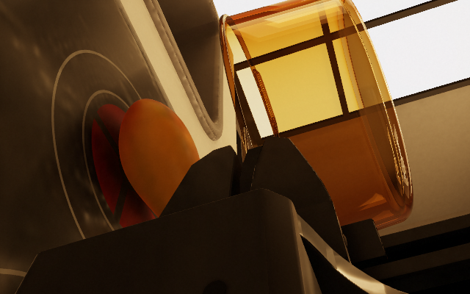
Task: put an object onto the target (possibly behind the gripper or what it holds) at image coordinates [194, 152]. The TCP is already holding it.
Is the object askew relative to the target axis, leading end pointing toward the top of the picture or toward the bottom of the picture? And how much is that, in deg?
1 degree down
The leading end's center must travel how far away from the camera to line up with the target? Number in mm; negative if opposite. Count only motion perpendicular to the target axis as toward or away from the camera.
2
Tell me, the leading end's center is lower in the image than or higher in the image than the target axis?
lower
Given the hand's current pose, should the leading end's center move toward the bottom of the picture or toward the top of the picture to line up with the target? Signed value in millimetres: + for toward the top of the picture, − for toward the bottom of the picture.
2
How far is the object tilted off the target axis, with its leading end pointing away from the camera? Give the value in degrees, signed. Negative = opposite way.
0
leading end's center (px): [262, 137]
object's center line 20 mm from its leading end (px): [319, 119]
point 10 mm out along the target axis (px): [221, 144]
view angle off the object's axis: 83 degrees
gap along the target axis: 25 mm
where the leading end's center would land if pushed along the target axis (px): [194, 157]
